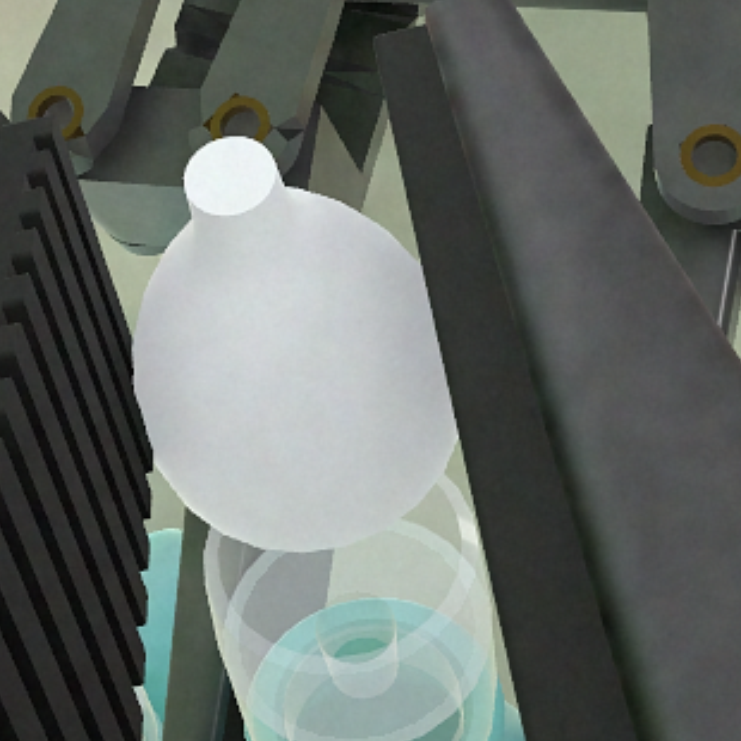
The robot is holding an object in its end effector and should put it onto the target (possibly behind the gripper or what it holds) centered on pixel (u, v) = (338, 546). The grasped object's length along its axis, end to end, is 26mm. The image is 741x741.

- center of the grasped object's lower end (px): [306, 403]
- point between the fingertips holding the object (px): [257, 243]
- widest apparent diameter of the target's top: 278 px
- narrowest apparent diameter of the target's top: 235 px
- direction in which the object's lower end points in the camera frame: [0.16, 0.50, 0.85]
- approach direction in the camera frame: [0.15, 0.67, 0.73]
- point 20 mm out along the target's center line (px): [298, 366]
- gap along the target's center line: 17 mm
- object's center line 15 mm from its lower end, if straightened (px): [269, 239]
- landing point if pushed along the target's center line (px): [339, 552]
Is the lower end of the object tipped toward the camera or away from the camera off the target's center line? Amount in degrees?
12 degrees away
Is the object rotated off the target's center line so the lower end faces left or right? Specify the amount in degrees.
2 degrees right
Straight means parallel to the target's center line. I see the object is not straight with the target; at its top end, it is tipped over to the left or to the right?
It is tipped to the left.
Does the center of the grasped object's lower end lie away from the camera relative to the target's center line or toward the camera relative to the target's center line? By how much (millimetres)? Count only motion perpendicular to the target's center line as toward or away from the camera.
0 mm
